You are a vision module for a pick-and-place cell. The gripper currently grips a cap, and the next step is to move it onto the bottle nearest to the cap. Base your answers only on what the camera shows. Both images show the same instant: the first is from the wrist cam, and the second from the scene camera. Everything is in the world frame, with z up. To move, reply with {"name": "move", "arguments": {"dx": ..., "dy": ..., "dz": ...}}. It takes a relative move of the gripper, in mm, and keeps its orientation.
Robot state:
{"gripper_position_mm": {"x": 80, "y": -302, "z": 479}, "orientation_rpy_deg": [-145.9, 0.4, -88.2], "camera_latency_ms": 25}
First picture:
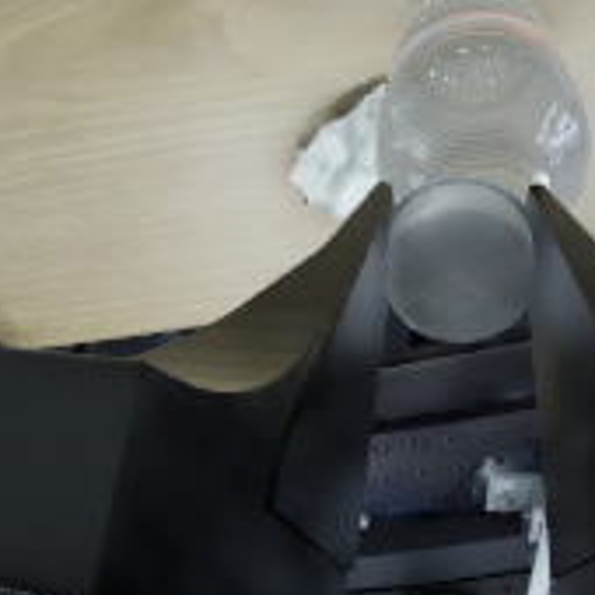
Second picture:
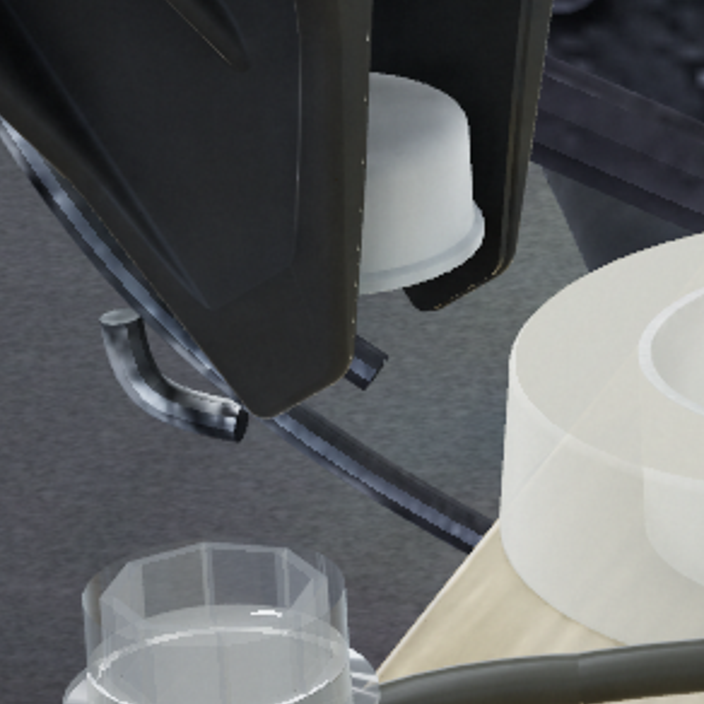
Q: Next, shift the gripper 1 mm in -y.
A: {"name": "move", "arguments": {"dx": 0, "dy": -1, "dz": 0}}
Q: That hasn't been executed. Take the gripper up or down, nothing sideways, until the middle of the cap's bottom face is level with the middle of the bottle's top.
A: {"name": "move", "arguments": {"dx": 0, "dy": 0, "dz": -35}}
